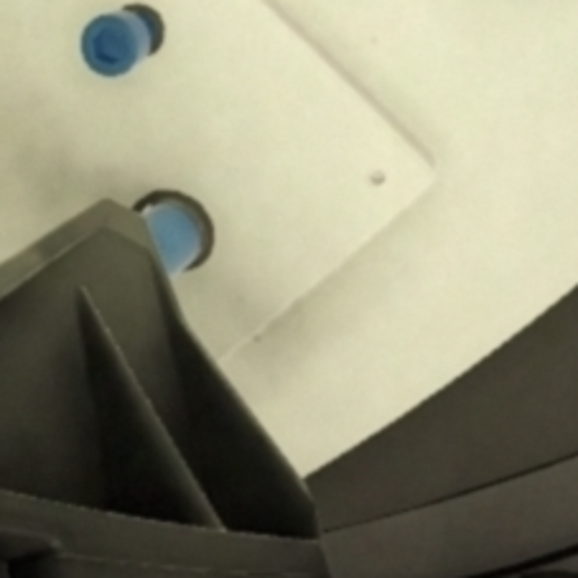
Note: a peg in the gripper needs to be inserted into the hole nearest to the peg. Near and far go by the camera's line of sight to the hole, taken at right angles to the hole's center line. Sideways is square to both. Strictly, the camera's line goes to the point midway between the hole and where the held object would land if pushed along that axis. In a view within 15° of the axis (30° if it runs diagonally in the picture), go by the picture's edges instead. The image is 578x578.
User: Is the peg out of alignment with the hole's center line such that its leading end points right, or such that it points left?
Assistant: Right

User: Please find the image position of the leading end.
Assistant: (170, 236)

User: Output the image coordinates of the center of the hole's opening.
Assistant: (171, 231)

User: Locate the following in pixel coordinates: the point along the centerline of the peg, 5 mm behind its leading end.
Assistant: (161, 242)

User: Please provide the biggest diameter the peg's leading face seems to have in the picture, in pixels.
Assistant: 68

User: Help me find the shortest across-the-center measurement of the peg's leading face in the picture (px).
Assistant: 60

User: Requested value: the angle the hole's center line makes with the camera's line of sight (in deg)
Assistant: 30

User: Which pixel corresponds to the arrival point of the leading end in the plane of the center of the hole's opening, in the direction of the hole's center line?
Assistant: (176, 227)

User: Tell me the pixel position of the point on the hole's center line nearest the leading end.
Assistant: (164, 240)
